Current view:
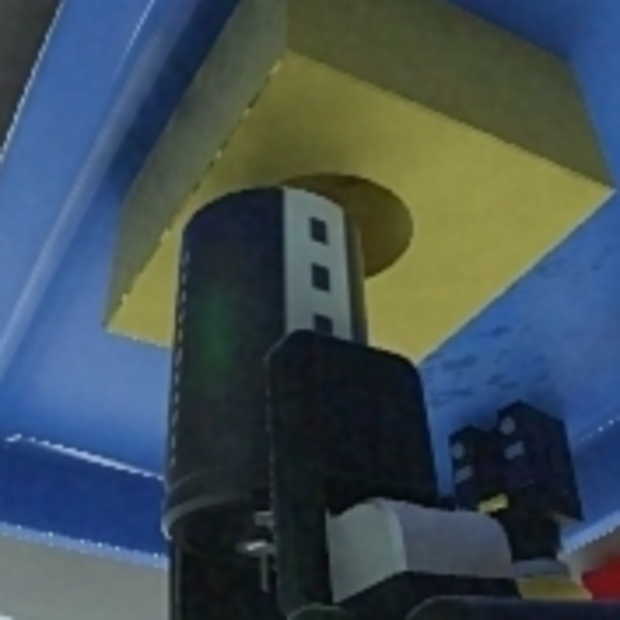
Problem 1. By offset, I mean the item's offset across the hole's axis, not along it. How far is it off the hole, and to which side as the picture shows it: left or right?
9.6 mm to the left
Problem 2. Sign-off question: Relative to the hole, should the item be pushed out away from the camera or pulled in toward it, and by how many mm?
Out away from the camera, 12.9 mm
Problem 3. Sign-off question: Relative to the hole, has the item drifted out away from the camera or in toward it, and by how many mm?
In toward the camera, 12.9 mm
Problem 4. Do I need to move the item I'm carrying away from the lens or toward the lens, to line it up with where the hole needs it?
I need to move it away from the lens.
